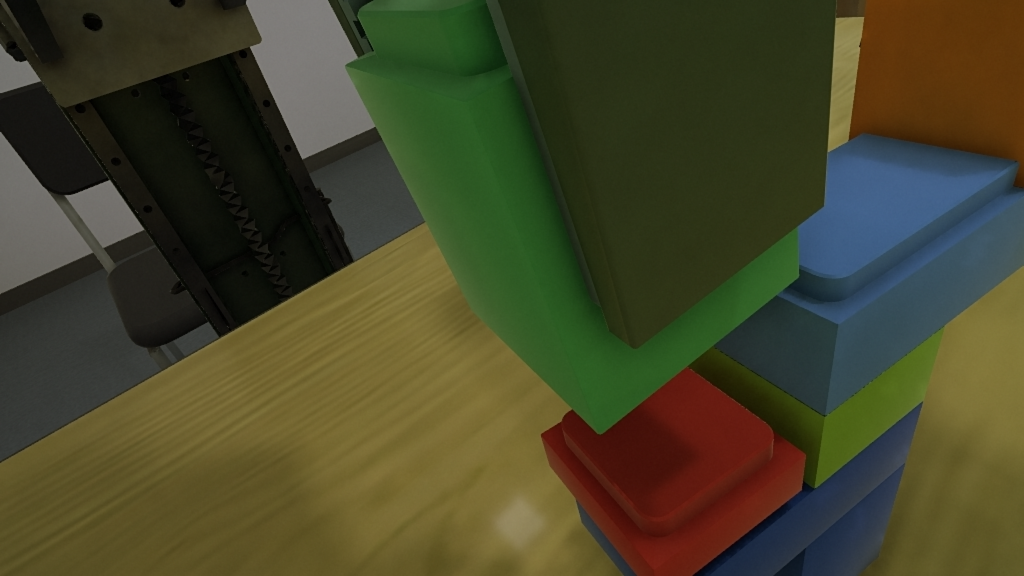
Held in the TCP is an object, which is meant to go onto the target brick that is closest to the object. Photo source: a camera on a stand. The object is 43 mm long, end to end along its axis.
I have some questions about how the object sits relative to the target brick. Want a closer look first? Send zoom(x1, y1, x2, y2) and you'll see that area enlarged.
zoom(410, 6, 980, 576)
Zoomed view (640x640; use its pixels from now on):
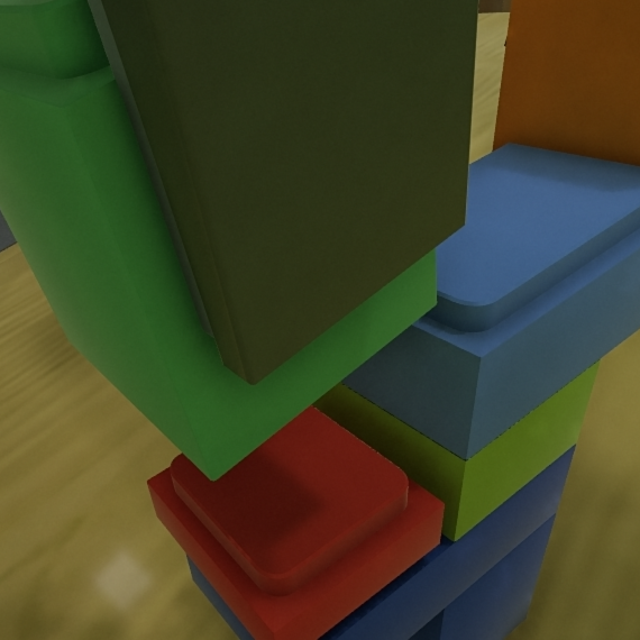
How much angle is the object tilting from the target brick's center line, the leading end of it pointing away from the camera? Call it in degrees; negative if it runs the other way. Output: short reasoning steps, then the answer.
If it were straight, the object would be seen about 53° from end-on
It's seen about 49° from end-on
Its top leans 53 - 49 = 4° nearer to the camera, so its leading end points further from the camera
Answer: +4
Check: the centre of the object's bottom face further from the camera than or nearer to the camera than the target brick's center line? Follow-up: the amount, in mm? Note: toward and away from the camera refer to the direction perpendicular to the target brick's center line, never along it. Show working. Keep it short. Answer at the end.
Leading end at (232, 325), target brick at (281, 471)
Gap along the axis ≈ 30.3 mm
Pushed straight on, it lands at (254, 485)
Its miss has a component of 12.8 px nearer to the camera
Scale that way ≈ 5.3 px/mm
Offset = 12.8 / 5.3 = 2.4 mm
Answer: 2.4 mm nearer
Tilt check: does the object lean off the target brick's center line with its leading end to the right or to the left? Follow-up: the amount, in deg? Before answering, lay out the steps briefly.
Leading end at (232, 325)
10 mm back along its center line: (213, 261)
If it were straight, that would be at (222, 255)
The difference has a component of 9.7 px to the left
At about 8.93 px/mm, that's 9.7 / 8.93 = 1.1 mm
Its top leans asin(1.1 / 10) = 6° that way, so its leading end points to the right
Answer: 6° right
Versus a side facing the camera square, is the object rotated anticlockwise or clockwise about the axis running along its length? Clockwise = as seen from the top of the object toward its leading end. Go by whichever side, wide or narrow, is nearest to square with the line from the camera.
Anticlockwise
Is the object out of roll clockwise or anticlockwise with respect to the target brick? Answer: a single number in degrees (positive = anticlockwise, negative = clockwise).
+1
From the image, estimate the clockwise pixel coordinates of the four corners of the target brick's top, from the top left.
(159, 463), (287, 385), (421, 480), (272, 588)
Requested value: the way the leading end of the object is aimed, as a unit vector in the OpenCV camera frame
[0.33, 0.74, 0.59]
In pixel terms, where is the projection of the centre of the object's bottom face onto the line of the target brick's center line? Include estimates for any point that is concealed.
(265, 310)
